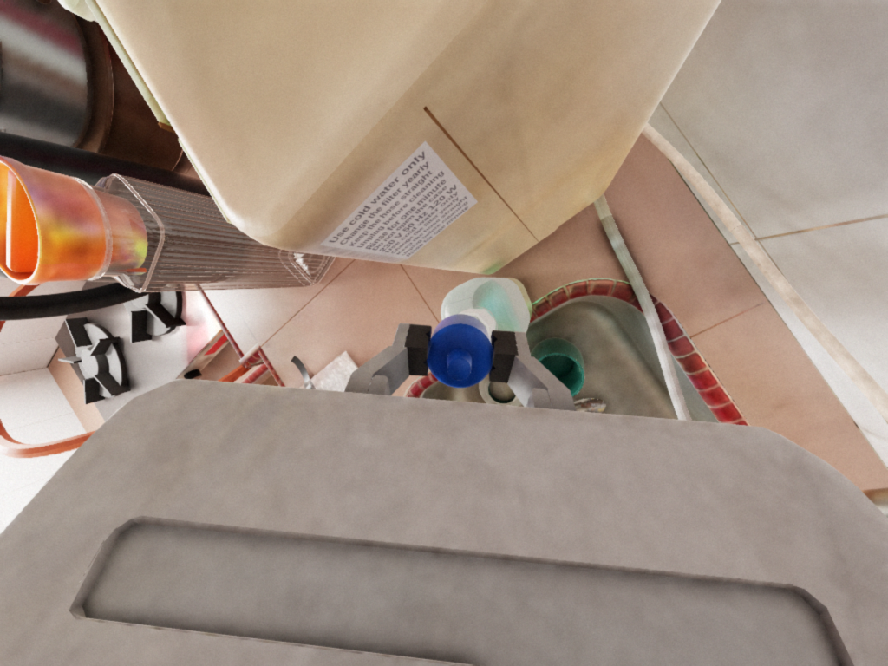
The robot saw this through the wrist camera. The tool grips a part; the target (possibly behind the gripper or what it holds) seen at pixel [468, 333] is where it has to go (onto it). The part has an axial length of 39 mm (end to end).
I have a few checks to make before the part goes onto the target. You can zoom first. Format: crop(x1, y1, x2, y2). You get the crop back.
crop(390, 270, 520, 400)
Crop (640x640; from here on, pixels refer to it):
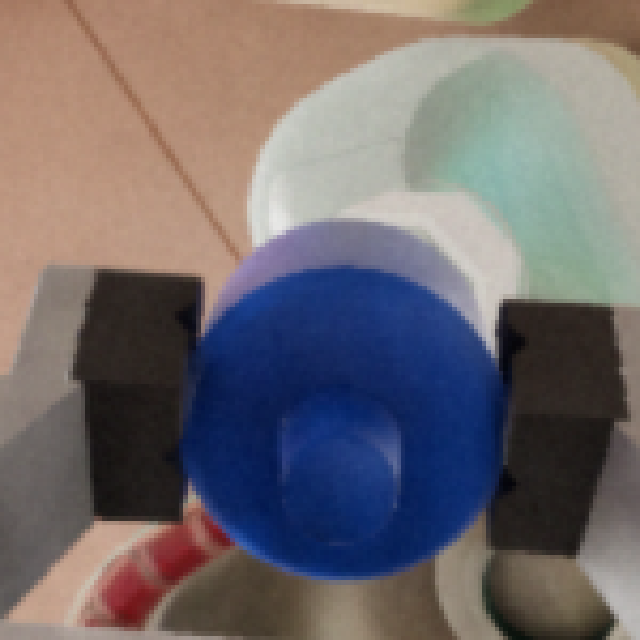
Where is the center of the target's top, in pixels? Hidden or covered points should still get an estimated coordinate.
[382, 315]
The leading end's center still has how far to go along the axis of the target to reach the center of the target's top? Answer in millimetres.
7.0 mm
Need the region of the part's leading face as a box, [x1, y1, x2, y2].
[206, 216, 487, 487]
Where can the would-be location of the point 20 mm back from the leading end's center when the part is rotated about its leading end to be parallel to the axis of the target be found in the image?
[286, 400]
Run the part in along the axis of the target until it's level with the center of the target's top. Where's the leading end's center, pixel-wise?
[363, 342]
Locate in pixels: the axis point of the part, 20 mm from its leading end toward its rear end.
[342, 418]
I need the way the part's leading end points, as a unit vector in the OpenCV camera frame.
[0.07, -0.25, 0.97]
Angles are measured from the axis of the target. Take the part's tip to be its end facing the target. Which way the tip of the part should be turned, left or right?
It should be turned to the right.
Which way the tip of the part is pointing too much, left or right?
It points too much to the left.
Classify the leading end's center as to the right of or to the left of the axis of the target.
Left
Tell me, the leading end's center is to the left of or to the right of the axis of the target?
Left
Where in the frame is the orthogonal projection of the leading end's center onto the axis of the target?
[366, 327]
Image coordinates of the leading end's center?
[345, 355]
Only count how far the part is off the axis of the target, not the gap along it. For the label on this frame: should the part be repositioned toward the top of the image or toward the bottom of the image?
Top
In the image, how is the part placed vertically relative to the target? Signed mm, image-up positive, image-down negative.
-3.1 mm
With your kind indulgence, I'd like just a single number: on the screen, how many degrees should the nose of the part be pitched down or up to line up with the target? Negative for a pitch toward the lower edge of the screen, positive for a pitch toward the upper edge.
-4°
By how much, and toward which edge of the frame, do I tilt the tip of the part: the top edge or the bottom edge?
4° toward the bottom edge
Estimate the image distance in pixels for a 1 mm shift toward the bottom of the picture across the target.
9.2
